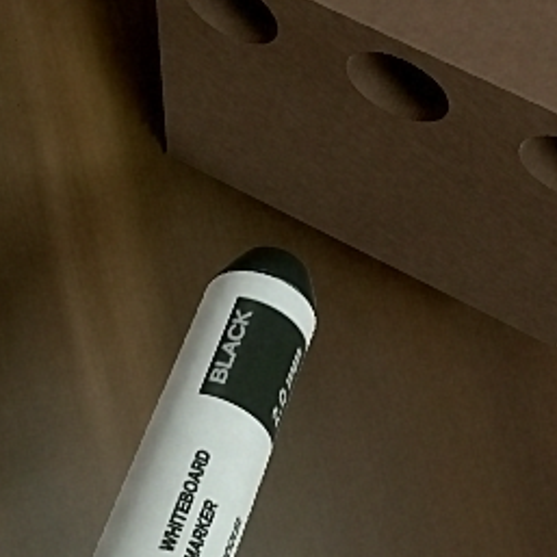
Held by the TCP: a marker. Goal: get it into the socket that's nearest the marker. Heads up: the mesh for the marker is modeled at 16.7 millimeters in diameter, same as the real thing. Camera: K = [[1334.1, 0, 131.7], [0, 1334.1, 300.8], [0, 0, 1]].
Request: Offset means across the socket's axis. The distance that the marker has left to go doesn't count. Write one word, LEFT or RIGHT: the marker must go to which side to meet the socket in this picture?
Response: RIGHT
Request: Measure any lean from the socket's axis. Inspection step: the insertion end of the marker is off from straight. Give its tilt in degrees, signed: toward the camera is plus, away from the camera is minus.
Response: -19°
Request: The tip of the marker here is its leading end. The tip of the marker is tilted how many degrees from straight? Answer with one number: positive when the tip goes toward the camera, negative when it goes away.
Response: -19°
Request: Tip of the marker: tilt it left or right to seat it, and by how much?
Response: Right by 7°
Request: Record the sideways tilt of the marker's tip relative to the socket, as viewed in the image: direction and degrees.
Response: Left, 7°
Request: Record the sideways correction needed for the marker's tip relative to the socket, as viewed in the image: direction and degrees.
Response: Right, 7°
